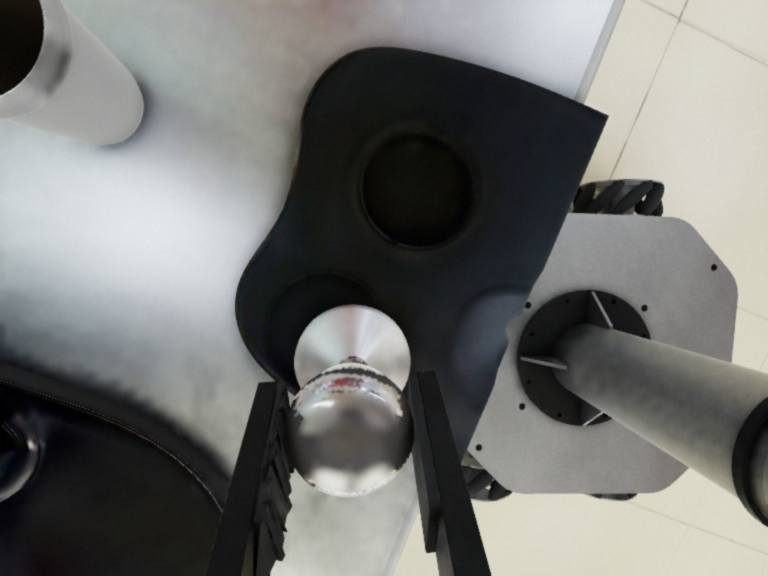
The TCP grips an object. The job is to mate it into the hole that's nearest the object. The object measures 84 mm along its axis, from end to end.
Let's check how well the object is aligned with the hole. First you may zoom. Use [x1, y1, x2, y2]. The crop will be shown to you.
[150, 70, 510, 430]
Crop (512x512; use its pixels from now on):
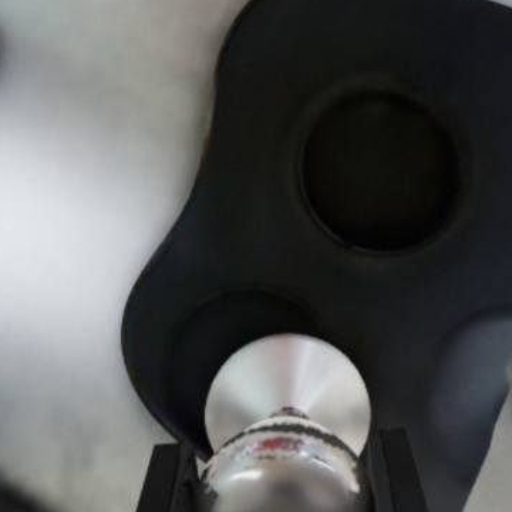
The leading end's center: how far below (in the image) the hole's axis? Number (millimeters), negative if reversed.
12.0
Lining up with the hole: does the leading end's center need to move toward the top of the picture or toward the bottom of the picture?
Up
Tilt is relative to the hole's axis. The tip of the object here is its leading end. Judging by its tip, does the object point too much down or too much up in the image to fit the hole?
up
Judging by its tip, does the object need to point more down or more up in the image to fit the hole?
down
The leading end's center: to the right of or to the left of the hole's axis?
Right
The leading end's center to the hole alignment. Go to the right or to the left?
Left
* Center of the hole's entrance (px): [251, 374]
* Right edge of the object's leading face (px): [368, 411]
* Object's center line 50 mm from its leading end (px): [286, 470]
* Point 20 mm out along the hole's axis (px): [246, 385]
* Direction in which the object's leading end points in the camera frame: [-0.06, -0.15, 0.99]
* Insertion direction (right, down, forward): [-0.06, -0.08, 1.00]
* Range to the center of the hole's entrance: 22.3 cm
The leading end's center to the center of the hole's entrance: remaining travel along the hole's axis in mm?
Unclear from nearly end-on: probably 0 to 22 mm. A side view would settle it.
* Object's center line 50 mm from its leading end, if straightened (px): [285, 458]
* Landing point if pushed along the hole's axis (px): [289, 405]
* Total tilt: 4°
